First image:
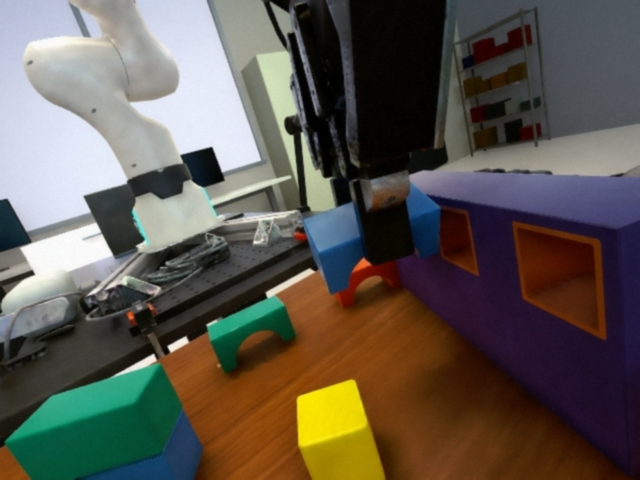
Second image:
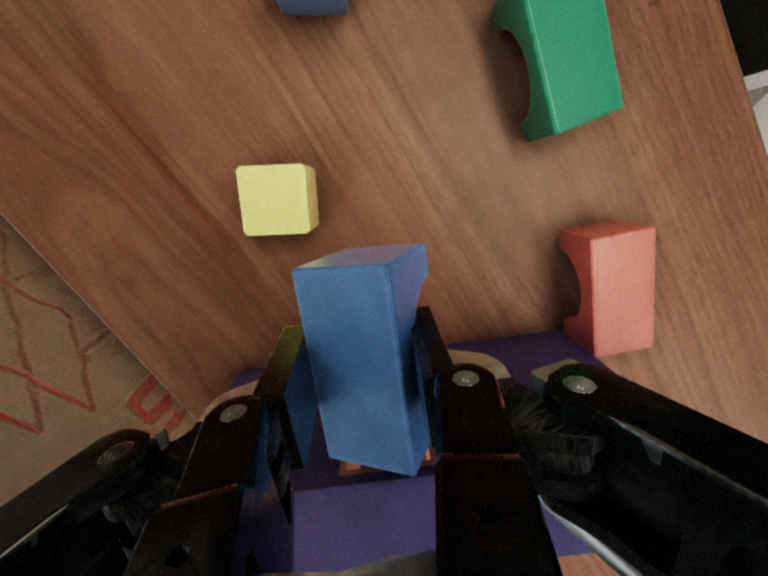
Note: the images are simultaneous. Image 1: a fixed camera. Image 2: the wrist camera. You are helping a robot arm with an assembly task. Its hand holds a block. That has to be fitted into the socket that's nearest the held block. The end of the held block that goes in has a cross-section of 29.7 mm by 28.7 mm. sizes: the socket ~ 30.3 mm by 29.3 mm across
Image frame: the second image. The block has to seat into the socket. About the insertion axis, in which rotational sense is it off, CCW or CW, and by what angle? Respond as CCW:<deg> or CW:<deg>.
CW:25

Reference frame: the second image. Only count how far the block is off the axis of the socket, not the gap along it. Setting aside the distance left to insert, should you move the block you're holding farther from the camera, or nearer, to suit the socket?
Farther

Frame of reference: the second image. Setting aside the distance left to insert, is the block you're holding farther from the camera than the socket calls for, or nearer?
Nearer

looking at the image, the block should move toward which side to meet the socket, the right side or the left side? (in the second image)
the left side

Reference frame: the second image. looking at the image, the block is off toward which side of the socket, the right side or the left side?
the right side

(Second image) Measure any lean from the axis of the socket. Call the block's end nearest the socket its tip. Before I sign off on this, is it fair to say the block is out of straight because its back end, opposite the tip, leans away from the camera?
Yes

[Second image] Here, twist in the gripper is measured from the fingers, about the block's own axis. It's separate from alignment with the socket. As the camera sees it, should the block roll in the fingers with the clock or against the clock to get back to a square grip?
against the clock

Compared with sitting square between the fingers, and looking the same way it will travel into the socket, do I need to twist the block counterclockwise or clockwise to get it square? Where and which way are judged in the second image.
counterclockwise

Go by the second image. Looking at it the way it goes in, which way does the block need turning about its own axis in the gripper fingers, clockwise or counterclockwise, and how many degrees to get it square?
26° counterclockwise
